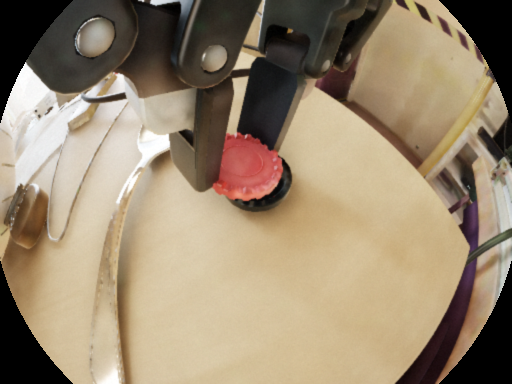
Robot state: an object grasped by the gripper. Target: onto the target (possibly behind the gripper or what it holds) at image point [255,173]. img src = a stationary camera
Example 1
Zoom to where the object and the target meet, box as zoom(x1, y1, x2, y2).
zoom(160, 70, 340, 250)
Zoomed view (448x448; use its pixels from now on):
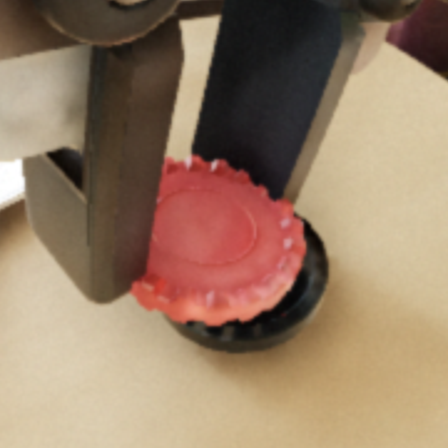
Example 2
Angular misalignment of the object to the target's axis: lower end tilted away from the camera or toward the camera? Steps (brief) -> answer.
If it were straight, the object would be seen about 40° from end-on
It's seen about 44° from end-on
Its top leans 44 - 40 = 4° away from the camera, so its lower end points toward the camera
Answer: toward
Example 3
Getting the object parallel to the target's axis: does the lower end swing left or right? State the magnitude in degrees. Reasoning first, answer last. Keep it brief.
Lower end at (199,241)
10 mm back along its center line: (211,194)
If it were straight, that would be at (195,197)
The difference has a component of 15.8 px right
At about 7.07 px/mm, that's 15.8 / 7.07 = 2.2 mm
Its top leans asin(2.2 / 10) = 13° that way, so its lower end points left
Answer: right, 13 degrees
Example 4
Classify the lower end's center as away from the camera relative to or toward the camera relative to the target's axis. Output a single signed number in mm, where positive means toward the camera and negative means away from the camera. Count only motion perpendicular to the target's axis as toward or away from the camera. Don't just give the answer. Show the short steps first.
Lower end at (199,241), target at (238,257)
Gap along the axis ≈ 7.5 mm
Pushed straight on, it lands at (202,269)
Its miss has a component of 10.0 px toward the camera
Scale that way ≈ 4.64 px/mm
Offset = 10.0 / 4.64 = 2.2 mm
Answer: +2.2
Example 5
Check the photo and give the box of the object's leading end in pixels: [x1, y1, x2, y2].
[98, 177, 296, 327]
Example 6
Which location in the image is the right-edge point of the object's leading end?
(295,252)
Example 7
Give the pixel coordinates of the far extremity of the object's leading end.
(198,178)
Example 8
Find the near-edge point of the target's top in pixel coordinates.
(245,340)
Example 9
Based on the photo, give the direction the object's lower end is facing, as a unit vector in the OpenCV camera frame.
[-0.22, 0.58, 0.79]
